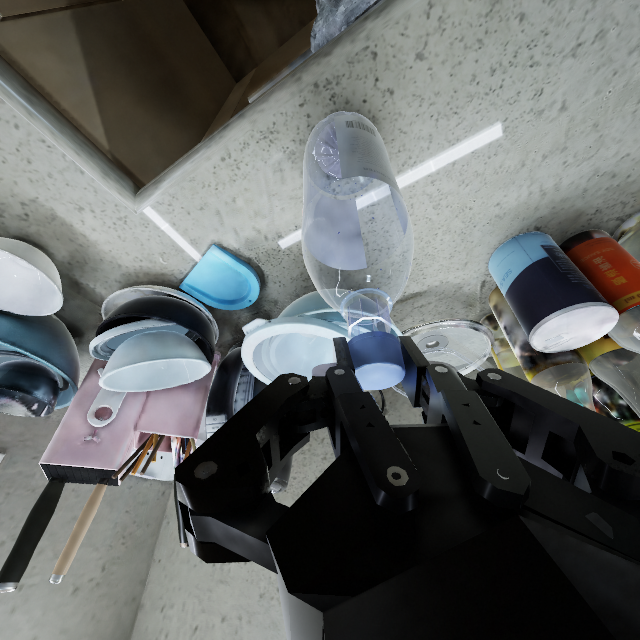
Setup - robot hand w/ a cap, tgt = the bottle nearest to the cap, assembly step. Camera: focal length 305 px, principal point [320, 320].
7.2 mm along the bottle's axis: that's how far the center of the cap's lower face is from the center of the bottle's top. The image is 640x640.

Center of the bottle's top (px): [369, 331]
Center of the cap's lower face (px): [372, 347]
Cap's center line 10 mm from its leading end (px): [374, 363]
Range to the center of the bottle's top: 17.0 cm
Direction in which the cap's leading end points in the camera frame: [-0.02, -0.77, 0.64]
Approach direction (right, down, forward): [-0.01, -0.76, 0.65]
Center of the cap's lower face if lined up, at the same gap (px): [371, 341]
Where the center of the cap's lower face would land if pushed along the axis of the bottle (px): [370, 337]
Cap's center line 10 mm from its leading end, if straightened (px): [374, 363]
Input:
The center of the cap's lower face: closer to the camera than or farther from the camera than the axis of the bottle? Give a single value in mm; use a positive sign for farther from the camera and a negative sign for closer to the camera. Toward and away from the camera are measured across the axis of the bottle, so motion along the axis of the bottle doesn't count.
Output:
6
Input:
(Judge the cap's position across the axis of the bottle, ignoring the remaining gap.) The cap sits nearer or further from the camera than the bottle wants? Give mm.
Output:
Further, 6 mm.
